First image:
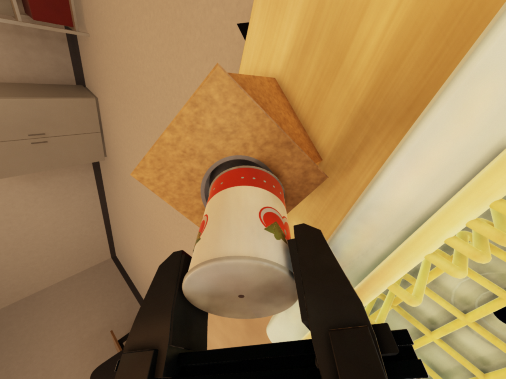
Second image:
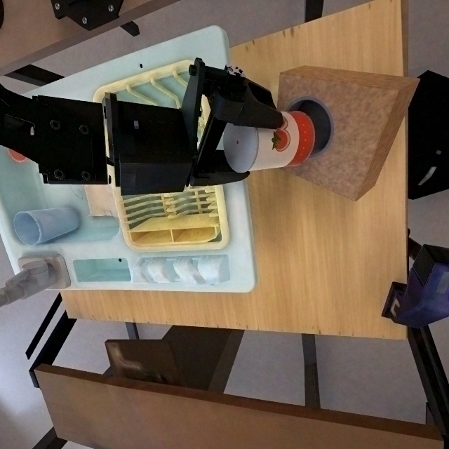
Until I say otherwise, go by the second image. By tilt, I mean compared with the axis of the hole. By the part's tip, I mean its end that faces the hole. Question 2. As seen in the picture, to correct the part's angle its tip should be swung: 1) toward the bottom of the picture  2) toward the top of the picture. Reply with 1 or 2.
2
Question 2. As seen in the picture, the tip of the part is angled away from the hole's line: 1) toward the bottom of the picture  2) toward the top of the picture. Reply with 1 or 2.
1
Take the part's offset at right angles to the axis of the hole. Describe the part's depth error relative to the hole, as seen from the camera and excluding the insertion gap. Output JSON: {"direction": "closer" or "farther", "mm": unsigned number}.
{"direction": "farther", "mm": 4.9}
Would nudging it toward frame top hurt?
No
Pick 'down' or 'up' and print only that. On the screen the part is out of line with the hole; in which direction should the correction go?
up
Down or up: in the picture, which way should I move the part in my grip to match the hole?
up
